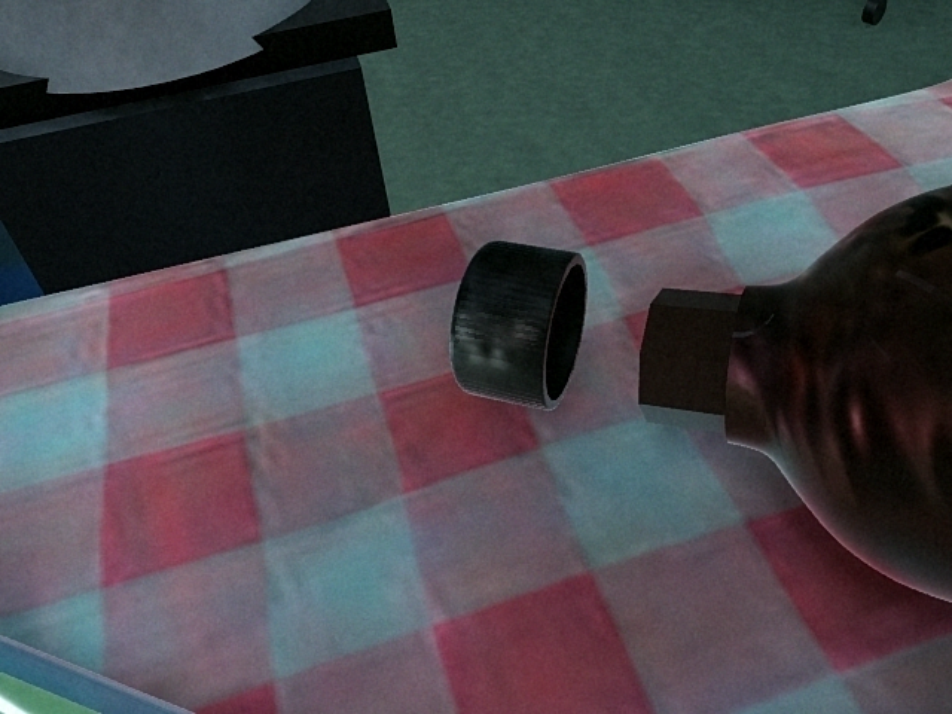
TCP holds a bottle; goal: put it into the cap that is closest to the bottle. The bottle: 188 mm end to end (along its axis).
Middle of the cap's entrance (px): (566, 332)
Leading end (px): (654, 355)
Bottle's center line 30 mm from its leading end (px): (840, 375)
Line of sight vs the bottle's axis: 78°
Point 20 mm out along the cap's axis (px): (679, 353)
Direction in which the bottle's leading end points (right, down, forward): [-0.91, -0.11, 0.40]
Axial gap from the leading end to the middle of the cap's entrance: 15.8 mm
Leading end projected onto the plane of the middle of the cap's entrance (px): (566, 338)
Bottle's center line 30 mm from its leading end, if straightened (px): (837, 388)

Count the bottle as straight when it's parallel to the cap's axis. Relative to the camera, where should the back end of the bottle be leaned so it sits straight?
Away from the camera

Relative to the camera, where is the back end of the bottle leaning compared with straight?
Toward the camera

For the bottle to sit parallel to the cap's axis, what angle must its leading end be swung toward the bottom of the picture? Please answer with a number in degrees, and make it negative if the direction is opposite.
-4

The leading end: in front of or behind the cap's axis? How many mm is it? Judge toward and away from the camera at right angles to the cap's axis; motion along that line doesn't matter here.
Behind, 1.1 mm
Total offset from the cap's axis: 1.5 mm
